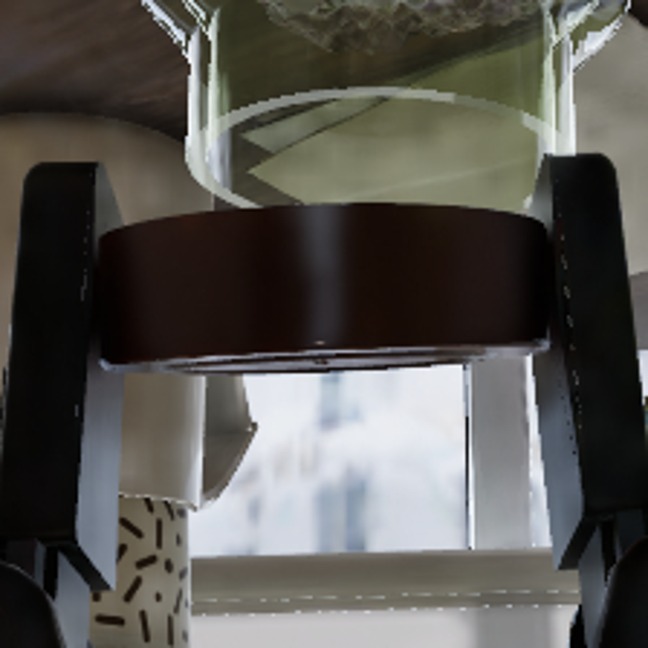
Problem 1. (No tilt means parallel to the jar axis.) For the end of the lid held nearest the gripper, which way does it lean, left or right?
right

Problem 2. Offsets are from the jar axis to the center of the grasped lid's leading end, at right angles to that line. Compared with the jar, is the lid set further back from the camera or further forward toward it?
Further back

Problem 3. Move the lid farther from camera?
No

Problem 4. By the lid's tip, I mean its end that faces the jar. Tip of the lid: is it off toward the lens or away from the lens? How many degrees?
Toward the lens, 11°

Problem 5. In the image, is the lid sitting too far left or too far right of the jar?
Left

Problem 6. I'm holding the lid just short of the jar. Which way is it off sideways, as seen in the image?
Left.
